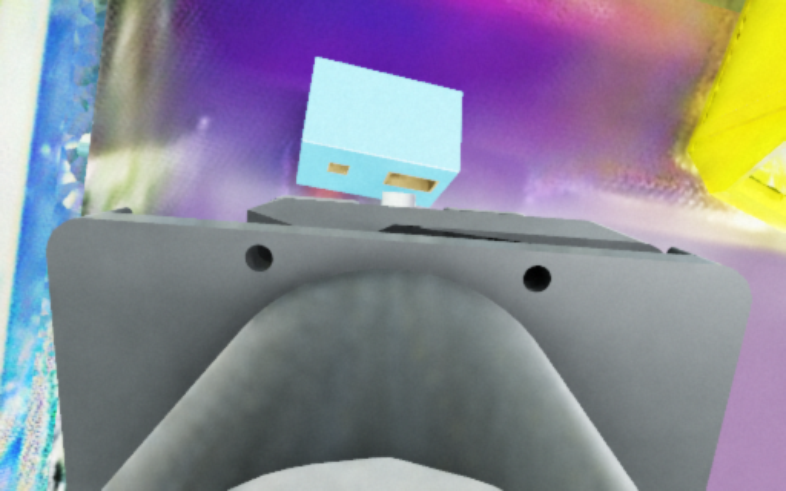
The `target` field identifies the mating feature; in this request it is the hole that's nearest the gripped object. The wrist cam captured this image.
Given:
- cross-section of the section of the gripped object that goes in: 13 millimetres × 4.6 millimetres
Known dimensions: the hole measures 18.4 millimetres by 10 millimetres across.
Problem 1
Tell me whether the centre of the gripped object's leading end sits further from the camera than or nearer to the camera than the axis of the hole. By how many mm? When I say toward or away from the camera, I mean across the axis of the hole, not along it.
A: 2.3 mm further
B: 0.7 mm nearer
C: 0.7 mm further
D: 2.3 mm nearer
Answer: D
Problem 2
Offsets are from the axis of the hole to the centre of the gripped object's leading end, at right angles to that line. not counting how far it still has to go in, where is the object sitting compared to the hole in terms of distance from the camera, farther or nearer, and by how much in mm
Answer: nearer, 2.3 mm
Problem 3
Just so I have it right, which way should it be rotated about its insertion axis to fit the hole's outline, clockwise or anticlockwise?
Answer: Clockwise
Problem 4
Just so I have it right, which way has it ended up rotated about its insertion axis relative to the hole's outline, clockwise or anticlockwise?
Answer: Anticlockwise
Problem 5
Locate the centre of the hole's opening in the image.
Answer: (410, 182)
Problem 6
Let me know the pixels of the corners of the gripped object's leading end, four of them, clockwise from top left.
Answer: (382, 191), (416, 194), (415, 198), (382, 195)
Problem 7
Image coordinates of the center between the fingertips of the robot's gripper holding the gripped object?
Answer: (395, 272)
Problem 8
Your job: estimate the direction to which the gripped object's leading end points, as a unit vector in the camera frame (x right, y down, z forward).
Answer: [0.07, -0.96, 0.27]
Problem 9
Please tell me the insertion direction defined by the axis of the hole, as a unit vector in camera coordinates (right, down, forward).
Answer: [0.08, -0.94, 0.33]
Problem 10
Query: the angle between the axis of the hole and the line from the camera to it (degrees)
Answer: 63°
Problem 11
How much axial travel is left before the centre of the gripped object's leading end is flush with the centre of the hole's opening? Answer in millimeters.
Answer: 6.9 mm
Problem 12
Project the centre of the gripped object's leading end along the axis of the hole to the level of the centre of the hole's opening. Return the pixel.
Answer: (400, 179)
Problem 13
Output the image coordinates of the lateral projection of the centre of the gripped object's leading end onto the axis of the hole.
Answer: (409, 198)
